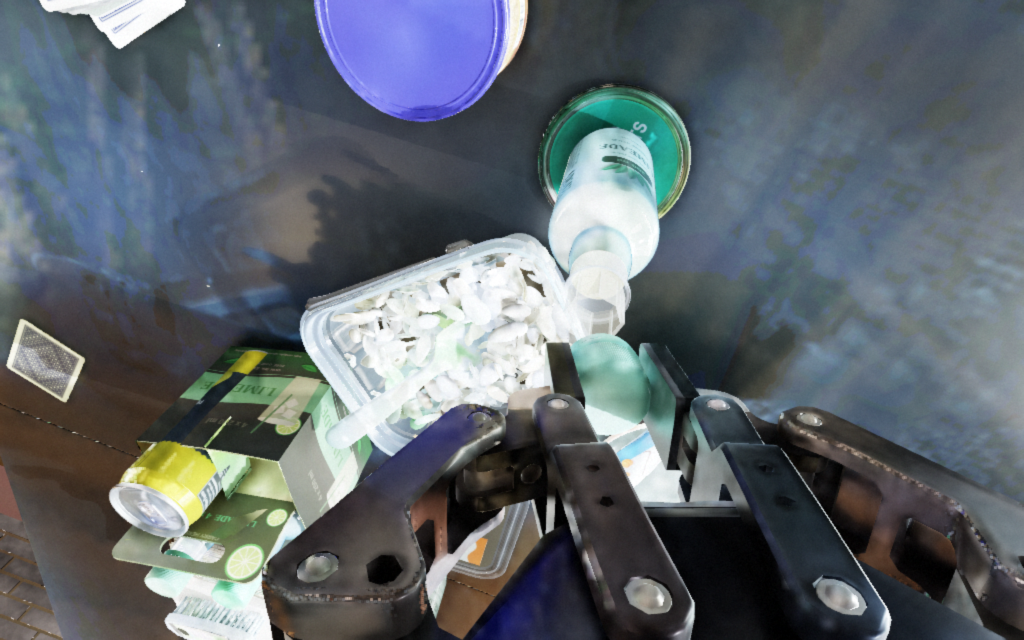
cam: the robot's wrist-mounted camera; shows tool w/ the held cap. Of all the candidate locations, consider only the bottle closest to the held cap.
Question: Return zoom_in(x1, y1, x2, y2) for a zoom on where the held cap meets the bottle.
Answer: zoom_in(490, 230, 710, 450)
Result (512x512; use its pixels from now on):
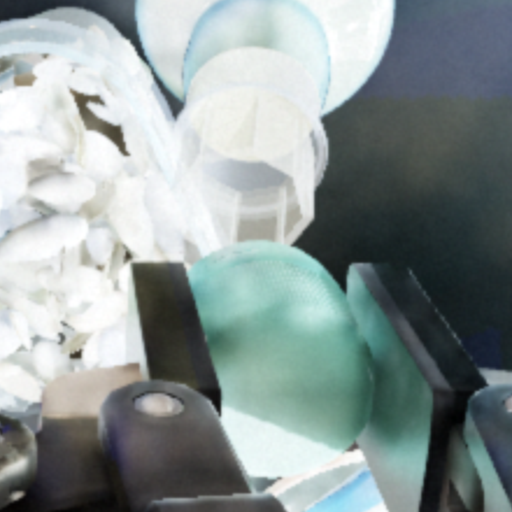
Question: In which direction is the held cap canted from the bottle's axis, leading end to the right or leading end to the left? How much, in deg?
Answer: Left, 11 deg
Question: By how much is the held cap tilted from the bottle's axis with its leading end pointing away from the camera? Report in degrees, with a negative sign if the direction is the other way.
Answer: 13
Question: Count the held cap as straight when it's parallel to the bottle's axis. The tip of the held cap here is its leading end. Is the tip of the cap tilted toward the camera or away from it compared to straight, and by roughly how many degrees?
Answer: Away from the camera, 13°
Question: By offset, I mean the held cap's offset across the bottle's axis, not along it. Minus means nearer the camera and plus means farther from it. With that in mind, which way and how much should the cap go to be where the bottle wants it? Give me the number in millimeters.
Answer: -9 mm
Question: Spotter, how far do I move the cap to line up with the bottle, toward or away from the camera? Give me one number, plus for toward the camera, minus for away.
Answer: +9 mm
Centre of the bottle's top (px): (241, 206)
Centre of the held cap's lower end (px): (252, 321)
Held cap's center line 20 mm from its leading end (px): (278, 393)
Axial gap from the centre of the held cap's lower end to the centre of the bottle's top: 0.015 m
